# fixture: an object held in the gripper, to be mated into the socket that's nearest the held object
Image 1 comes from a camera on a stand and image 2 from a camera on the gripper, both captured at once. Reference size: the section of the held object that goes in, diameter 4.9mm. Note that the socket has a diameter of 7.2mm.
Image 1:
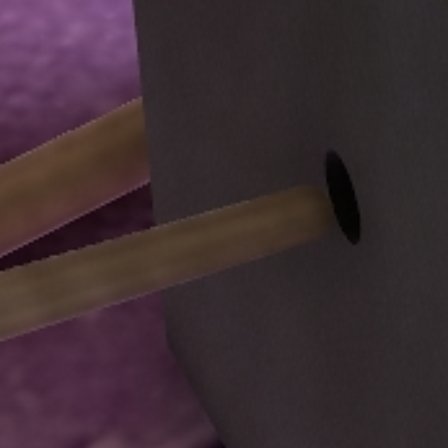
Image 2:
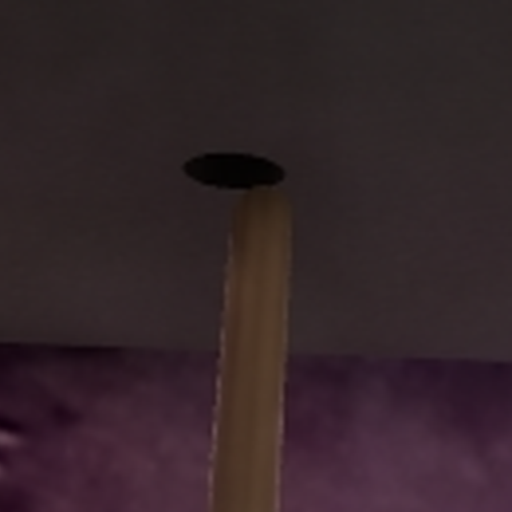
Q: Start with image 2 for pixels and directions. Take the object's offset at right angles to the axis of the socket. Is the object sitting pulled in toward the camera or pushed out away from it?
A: Pulled in toward the camera, 1.9 mm.

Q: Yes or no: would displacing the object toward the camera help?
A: No

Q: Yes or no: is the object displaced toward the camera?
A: Yes

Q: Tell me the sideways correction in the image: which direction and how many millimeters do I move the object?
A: Left, 2.2 mm

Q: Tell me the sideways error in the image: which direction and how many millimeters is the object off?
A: Right, 2.2 mm

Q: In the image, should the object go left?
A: Yes
